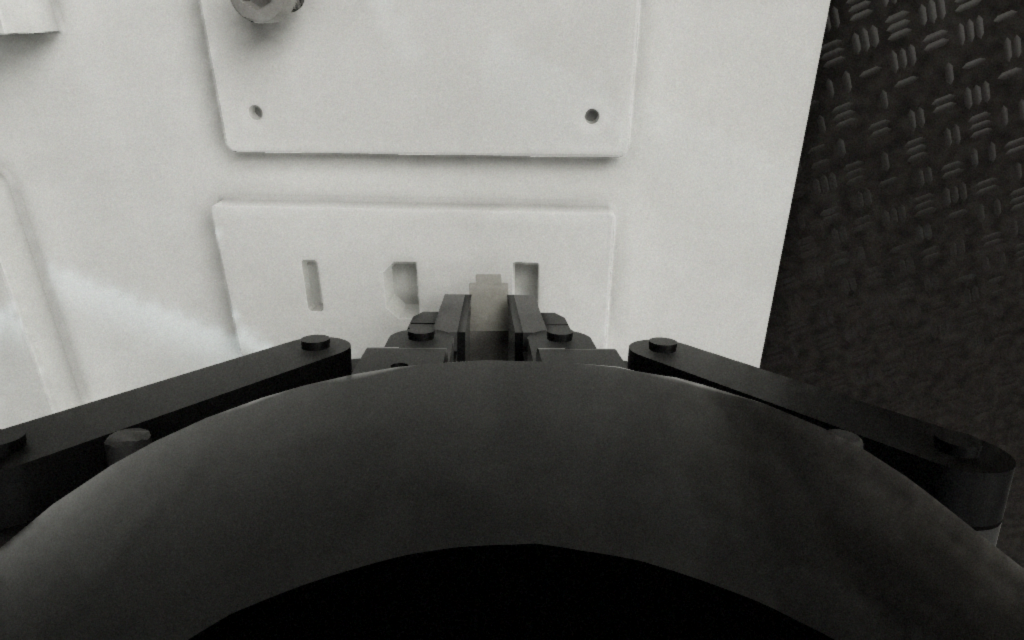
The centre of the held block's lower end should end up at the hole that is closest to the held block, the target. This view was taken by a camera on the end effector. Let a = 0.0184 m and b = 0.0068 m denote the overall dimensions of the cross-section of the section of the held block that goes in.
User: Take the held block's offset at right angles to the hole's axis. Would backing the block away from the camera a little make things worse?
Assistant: No
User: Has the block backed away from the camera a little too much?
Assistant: No
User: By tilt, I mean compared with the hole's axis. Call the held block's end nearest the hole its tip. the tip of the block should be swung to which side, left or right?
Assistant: right
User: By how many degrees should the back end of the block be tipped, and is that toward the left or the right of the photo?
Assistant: 6°, toward the left.
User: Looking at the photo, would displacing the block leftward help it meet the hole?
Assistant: No
